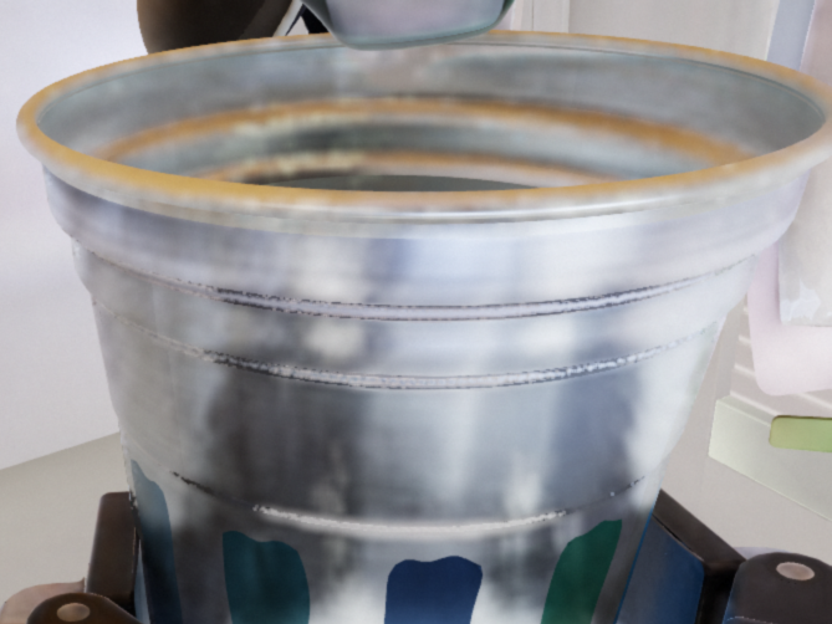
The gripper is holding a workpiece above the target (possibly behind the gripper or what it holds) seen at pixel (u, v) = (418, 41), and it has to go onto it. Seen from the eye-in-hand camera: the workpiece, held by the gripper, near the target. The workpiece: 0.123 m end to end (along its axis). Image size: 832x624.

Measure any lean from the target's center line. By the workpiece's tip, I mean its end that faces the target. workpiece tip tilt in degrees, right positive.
6
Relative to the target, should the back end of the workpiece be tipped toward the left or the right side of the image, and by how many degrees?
Toward the right side, 6 degrees
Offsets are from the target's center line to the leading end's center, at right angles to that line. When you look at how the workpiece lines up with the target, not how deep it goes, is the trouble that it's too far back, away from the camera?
Yes
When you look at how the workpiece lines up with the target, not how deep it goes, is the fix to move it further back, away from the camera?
No
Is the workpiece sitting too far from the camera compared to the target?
Yes
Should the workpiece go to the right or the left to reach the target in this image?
The right
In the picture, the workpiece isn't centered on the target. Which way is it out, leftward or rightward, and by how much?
Leftward, 2 mm
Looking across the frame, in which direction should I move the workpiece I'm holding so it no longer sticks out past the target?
To the right.
